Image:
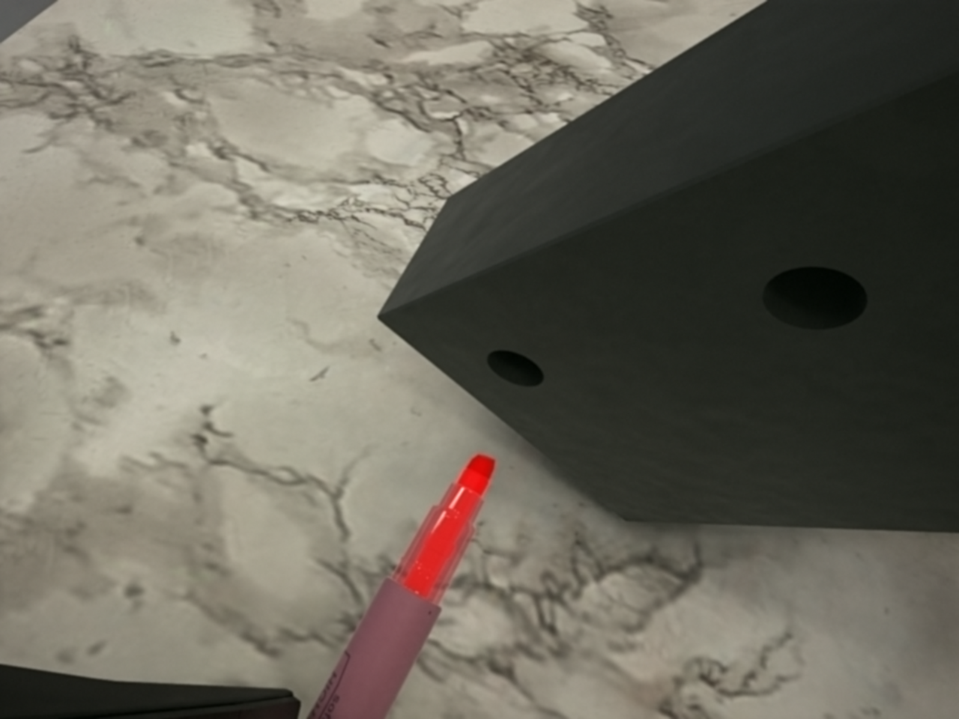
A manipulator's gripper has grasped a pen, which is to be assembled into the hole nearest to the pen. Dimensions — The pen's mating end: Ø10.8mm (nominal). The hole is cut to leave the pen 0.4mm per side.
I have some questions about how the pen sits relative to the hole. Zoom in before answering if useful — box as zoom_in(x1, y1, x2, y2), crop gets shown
zoom_in(290, 310, 690, 710)
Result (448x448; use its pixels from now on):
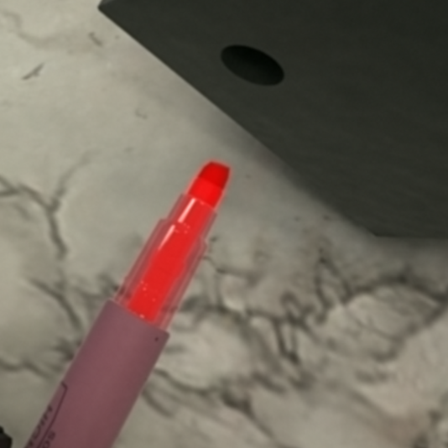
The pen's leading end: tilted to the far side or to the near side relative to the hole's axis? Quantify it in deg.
near side, 10 deg
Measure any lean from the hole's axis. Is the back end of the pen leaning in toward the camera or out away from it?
away
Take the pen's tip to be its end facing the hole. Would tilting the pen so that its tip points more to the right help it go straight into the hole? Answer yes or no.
no
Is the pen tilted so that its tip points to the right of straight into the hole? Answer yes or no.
yes
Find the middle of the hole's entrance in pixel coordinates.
(252, 65)
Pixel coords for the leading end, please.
(222, 161)
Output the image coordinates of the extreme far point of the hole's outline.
(245, 80)
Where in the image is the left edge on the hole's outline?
(220, 52)
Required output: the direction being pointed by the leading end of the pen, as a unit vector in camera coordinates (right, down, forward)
[0.47, -0.83, 0.31]
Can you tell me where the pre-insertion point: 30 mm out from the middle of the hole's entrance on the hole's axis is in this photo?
(182, 225)
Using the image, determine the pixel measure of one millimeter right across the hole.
5.9
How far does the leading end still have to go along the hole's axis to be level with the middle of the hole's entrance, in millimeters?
18.1 mm
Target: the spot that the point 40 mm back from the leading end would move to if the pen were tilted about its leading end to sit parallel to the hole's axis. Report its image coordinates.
(109, 424)
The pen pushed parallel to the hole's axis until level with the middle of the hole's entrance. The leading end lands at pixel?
(261, 69)
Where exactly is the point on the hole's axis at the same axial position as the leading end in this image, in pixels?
(212, 156)
